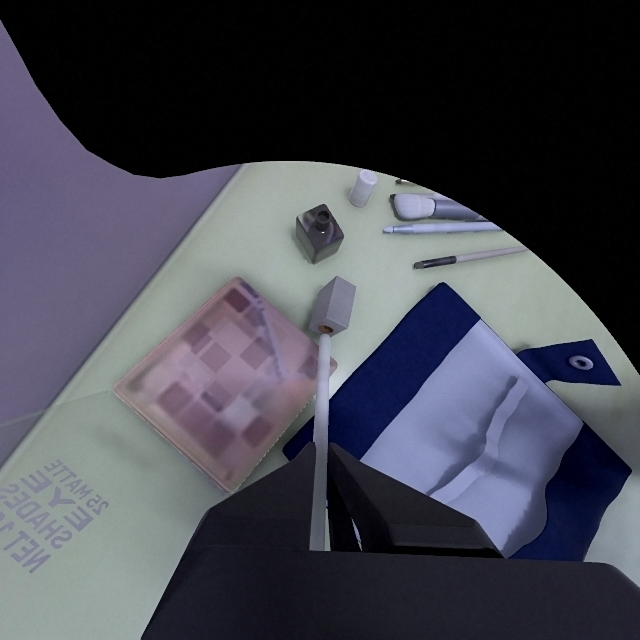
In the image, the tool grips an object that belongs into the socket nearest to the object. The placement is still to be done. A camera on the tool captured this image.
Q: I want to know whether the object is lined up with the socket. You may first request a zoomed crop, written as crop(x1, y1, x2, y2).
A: crop(260, 290, 360, 390)
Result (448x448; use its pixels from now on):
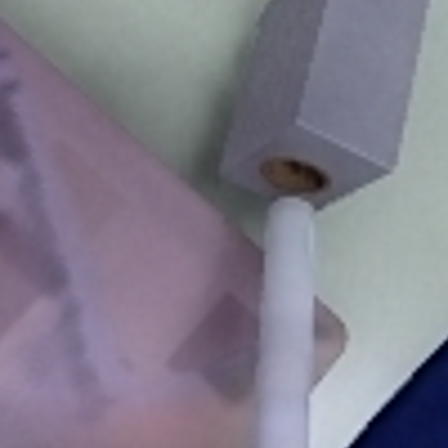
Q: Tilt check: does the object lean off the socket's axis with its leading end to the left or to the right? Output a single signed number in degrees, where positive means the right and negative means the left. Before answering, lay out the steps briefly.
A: Leading end at (291, 206)
30 mm back along its center line: (283, 384)
If it were straight, that would be at (245, 396)
The difference has a component of 33.8 px to the right
At about 7.29 px/mm, that's 33.8 / 7.29 = 4.6 mm
Its back end leans asin(4.6 / 30) = 9° that way, so its leading end points to the left
Answer: -9
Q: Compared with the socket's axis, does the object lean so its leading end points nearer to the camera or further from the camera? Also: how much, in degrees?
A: 13° further
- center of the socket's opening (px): (294, 176)
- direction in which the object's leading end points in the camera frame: [0.05, -0.75, 0.66]
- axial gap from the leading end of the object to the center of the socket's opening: 3.4 mm
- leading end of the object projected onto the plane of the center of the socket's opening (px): (296, 187)
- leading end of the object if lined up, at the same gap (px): (290, 196)
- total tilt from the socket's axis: 16°
